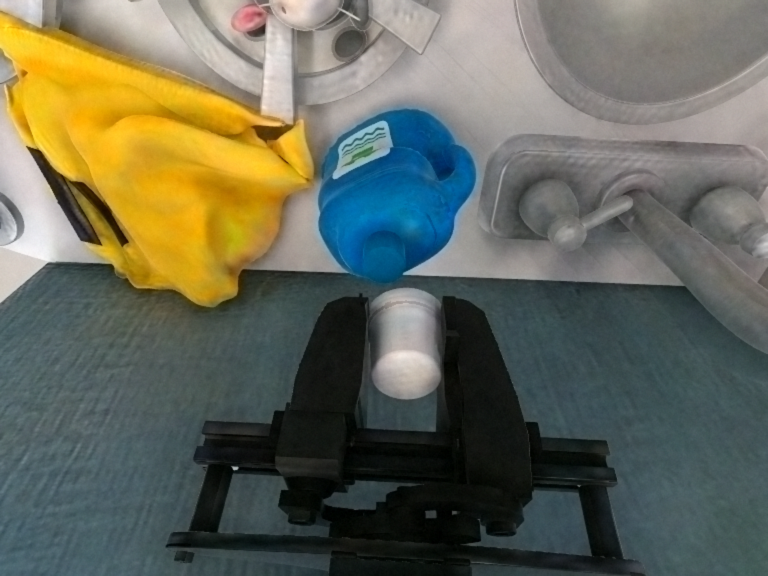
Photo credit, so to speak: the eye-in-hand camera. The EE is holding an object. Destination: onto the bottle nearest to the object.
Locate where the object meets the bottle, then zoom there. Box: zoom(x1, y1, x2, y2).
zoom(280, 200, 480, 400)
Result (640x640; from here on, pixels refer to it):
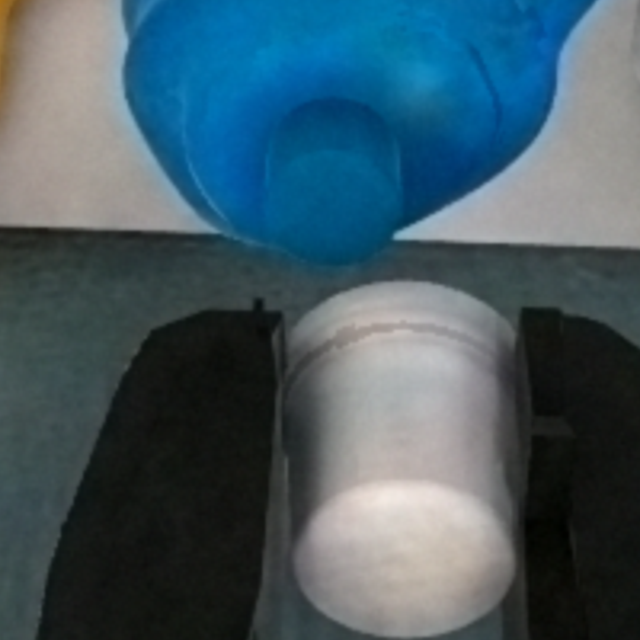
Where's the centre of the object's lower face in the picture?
(402, 381)
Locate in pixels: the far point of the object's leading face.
(403, 475)
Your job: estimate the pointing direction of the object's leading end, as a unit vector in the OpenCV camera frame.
[0.03, -0.58, 0.81]
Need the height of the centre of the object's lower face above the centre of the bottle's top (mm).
25
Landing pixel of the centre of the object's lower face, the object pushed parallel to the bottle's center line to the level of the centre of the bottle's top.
(394, 241)
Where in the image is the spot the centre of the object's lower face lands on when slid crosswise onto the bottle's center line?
(331, 350)
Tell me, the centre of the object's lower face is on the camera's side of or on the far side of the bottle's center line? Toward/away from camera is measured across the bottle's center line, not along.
far side
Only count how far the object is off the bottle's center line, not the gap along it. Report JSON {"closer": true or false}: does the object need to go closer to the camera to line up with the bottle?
{"closer": true}
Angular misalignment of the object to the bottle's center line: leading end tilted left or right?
right
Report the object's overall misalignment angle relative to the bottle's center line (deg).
2
